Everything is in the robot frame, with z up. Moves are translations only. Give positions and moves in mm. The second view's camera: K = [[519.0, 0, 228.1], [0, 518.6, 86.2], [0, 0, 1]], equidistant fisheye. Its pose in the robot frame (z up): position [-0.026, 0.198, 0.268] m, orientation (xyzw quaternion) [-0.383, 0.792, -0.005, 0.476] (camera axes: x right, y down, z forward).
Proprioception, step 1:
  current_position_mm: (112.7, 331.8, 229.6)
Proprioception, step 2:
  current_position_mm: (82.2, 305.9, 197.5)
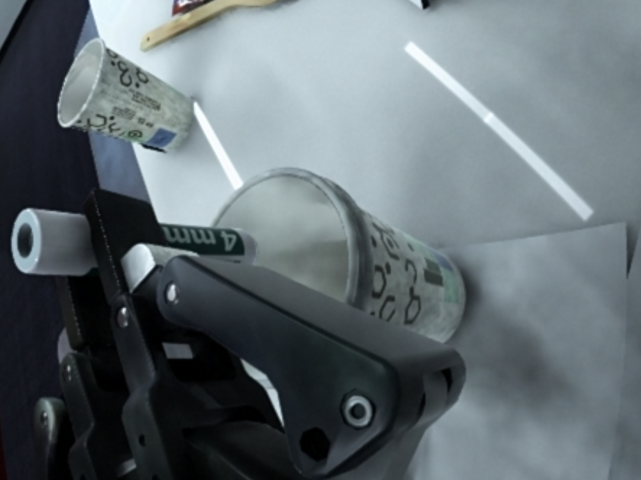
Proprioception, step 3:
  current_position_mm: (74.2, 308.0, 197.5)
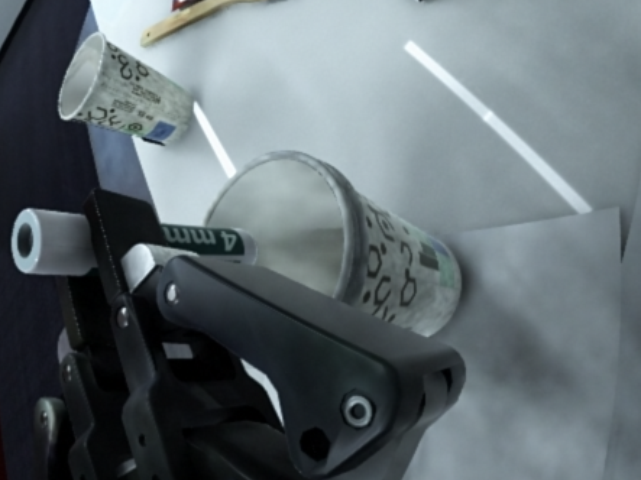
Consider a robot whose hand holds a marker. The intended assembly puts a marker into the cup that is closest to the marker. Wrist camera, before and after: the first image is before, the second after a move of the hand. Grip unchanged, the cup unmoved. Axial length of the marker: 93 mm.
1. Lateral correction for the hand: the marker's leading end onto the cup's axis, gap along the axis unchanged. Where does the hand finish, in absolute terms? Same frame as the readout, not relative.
(73.4, 307.7, 197.5)

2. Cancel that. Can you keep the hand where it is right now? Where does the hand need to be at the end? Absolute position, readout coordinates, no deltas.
(74.2, 308.0, 197.5)
